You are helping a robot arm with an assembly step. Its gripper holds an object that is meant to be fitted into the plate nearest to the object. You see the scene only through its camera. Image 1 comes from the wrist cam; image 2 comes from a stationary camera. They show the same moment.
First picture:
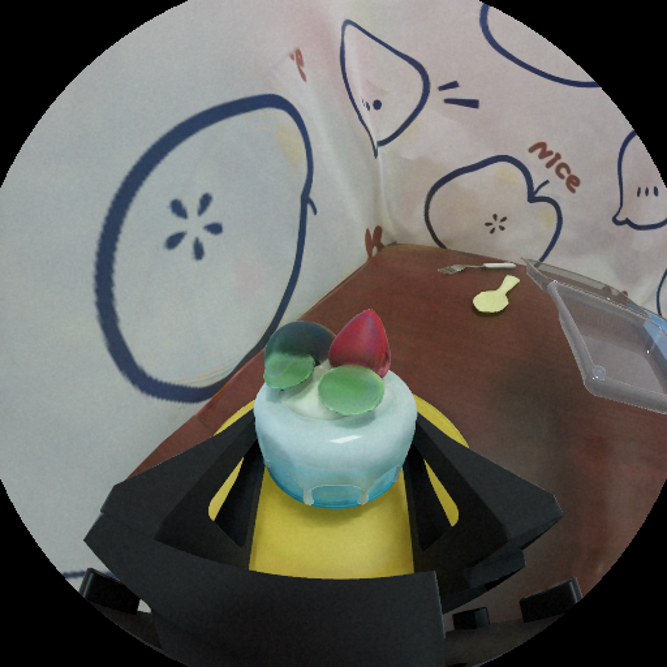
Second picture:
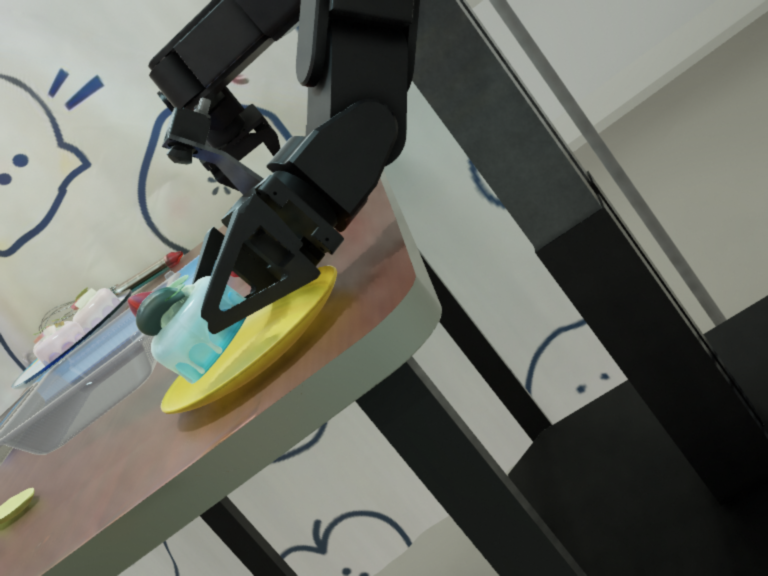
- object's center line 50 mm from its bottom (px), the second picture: (160, 299)
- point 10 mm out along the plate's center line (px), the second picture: (238, 324)
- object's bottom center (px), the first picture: (334, 449)
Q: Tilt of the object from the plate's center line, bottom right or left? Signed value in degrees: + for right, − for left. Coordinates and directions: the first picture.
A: -6.6
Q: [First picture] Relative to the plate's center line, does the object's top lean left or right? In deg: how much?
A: right, 6.6 deg
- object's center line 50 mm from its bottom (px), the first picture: (336, 358)
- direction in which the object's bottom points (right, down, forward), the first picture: [-0.01, 0.92, 0.38]
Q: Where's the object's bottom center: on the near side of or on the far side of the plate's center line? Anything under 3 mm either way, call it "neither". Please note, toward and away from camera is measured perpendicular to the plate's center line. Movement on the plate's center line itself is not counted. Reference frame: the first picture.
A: far side
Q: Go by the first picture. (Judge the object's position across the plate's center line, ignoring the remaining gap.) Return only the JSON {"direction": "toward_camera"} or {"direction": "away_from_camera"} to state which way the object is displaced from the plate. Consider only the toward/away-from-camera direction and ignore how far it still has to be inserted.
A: {"direction": "away_from_camera"}
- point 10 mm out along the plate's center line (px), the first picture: (328, 480)
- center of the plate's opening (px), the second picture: (248, 335)
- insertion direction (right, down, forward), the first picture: [0.07, 0.82, 0.57]
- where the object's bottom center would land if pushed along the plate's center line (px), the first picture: (335, 456)
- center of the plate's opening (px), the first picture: (330, 487)
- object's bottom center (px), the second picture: (221, 343)
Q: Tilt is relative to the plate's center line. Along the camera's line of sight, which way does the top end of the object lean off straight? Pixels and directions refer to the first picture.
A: Away from the camera
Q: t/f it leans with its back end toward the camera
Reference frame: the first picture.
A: false
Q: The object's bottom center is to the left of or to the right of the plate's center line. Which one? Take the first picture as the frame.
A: right
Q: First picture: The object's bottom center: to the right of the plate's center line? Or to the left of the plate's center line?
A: right
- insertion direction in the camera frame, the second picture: [0.60, 0.76, 0.24]
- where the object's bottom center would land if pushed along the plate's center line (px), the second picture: (228, 352)
